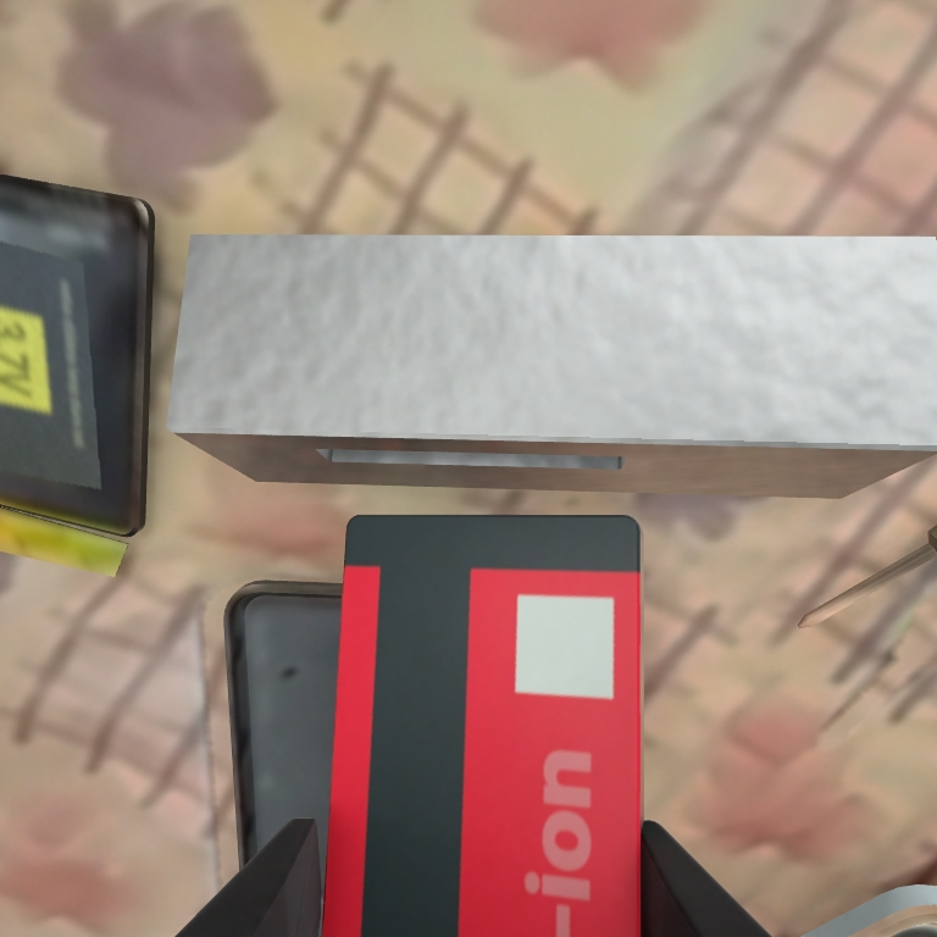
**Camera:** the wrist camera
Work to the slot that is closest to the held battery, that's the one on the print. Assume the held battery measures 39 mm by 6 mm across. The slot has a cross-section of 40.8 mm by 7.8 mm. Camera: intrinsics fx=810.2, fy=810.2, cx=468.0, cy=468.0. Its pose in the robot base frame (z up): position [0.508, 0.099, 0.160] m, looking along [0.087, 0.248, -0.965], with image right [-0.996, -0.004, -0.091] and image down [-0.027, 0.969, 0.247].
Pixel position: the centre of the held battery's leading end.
(490, 516)
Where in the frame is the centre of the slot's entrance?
(470, 459)
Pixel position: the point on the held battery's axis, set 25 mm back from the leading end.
(484, 713)
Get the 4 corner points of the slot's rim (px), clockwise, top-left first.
(314, 448), (627, 456), (621, 469), (329, 461)
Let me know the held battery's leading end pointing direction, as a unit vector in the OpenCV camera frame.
[0.03, -0.99, 0.17]
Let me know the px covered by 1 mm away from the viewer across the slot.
1.6
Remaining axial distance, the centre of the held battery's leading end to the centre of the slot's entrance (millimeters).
7.8 mm
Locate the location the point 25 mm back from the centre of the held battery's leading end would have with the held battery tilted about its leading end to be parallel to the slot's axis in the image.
(483, 714)
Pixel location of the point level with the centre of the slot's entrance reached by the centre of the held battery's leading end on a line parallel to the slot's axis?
(493, 458)
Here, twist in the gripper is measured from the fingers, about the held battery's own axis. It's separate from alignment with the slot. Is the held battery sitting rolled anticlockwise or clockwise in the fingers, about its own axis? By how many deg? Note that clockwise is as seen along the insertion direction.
17° anticlockwise
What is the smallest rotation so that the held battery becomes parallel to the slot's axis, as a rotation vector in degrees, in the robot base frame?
[2, 0, 0]
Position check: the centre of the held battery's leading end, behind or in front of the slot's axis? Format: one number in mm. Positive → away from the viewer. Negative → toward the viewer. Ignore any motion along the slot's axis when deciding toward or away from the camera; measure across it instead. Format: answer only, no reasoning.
-0.8
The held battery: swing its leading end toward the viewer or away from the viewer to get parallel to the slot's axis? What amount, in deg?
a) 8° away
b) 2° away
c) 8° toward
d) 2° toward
b
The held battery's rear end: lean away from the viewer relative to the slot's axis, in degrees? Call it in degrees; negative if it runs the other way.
2
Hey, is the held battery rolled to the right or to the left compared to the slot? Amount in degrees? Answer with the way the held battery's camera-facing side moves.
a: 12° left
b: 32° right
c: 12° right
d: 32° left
a
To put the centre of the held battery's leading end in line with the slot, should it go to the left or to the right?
Left
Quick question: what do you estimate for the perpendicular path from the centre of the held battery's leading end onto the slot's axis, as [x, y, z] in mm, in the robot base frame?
[3.0, 0.3, -0.5]
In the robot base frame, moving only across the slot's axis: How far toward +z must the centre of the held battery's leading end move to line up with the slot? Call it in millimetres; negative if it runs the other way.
-0.5
